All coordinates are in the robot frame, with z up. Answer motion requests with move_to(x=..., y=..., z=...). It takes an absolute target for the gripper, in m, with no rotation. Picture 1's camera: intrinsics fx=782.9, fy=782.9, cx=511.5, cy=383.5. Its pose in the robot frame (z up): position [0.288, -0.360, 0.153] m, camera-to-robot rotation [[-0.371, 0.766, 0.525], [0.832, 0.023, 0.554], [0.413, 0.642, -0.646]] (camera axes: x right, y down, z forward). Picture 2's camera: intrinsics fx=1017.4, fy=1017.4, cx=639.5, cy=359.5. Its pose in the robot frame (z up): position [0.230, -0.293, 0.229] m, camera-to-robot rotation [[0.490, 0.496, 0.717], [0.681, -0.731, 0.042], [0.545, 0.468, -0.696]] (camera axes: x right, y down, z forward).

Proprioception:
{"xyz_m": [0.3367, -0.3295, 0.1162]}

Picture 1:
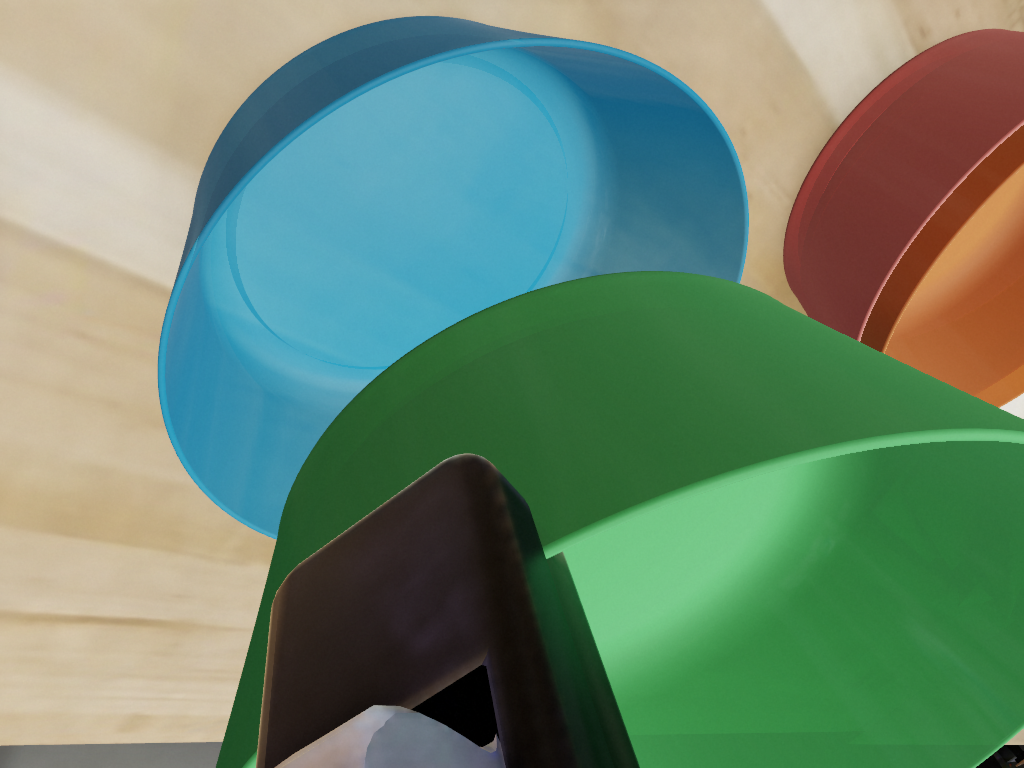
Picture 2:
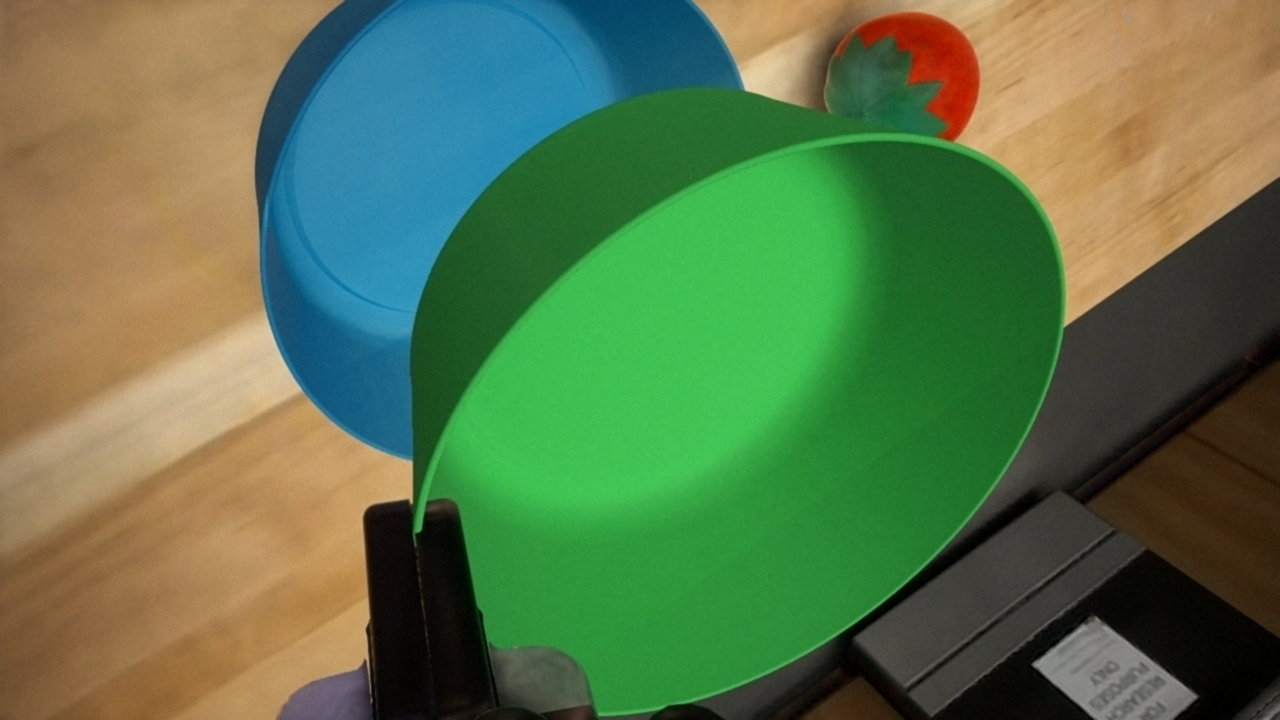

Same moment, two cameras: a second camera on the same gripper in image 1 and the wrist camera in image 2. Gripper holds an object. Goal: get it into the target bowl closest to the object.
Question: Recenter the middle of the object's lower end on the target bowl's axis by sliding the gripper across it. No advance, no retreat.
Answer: move_to(x=0.3315, y=-0.3310, z=0.1162)
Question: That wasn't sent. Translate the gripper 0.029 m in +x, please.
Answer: move_to(x=0.3657, y=-0.3295, z=0.1162)
